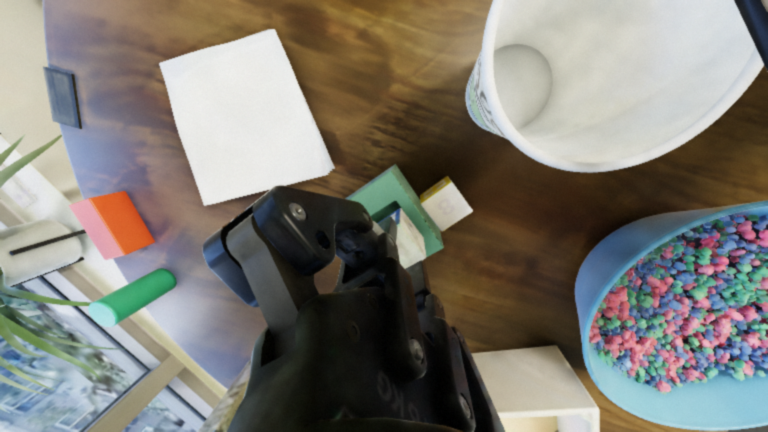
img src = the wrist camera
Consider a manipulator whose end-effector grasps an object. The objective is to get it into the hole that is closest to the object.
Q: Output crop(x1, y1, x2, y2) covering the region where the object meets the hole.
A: crop(340, 130, 480, 270)
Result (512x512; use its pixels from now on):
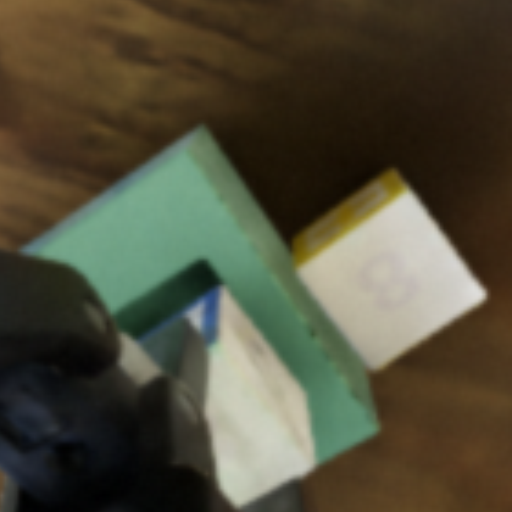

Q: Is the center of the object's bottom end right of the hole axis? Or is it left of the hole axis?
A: Right

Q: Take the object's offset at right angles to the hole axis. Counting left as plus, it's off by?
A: -5.3 mm

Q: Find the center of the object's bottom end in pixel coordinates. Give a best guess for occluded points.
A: x=206, y=376

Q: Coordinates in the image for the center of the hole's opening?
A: x=182, y=366

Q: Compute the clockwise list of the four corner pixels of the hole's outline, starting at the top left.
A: x=68, y=341, x=203, y=254, x=298, y=390, x=162, y=468

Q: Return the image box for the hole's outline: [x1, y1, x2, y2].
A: [68, 254, 298, 468]

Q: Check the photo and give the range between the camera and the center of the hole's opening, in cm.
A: 19.4 cm

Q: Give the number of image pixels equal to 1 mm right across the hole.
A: 4.7

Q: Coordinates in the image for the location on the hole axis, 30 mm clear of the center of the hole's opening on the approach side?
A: x=165, y=427

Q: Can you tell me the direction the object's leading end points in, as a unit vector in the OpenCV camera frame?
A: [0.09, -0.34, 0.94]

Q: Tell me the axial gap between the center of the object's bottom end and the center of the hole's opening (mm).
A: 3.2 mm

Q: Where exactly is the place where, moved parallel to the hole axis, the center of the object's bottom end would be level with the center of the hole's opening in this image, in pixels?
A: x=207, y=370

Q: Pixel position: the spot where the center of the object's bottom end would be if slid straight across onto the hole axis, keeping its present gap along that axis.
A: x=180, y=371

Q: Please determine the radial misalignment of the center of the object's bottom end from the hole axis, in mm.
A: 5.3 mm
